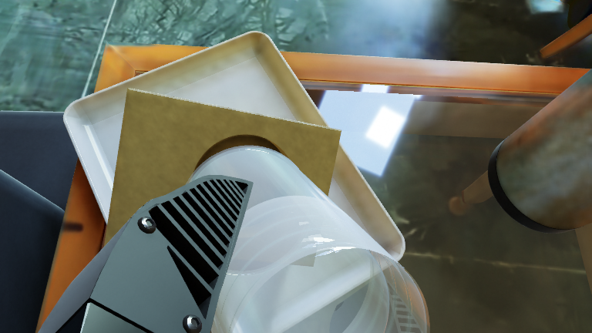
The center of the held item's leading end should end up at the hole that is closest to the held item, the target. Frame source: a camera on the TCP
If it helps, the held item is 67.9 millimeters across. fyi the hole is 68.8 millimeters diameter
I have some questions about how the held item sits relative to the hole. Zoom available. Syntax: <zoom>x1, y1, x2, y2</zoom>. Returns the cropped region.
<zoom>80, 13, 400, 333</zoom>
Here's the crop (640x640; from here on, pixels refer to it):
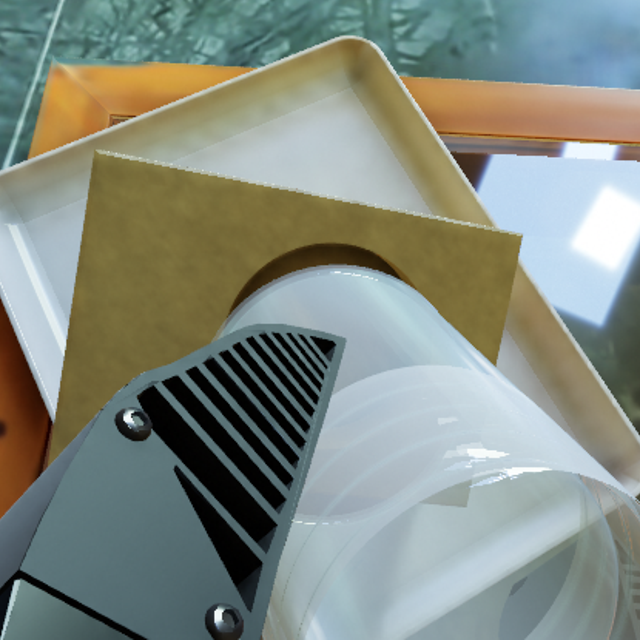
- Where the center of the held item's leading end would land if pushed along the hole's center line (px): (309, 348)
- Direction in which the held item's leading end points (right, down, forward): [-0.27, -0.15, 0.95]
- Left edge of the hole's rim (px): (221, 354)
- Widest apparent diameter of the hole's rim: 213 px
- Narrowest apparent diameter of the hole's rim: 203 px
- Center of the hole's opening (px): (330, 348)
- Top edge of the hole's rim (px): (328, 242)
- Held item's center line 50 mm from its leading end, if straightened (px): (371, 464)

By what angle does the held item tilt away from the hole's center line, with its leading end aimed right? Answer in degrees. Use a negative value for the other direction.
-1

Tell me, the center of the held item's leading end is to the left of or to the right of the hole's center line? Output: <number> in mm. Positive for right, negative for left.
-6.9
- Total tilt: 1 degree
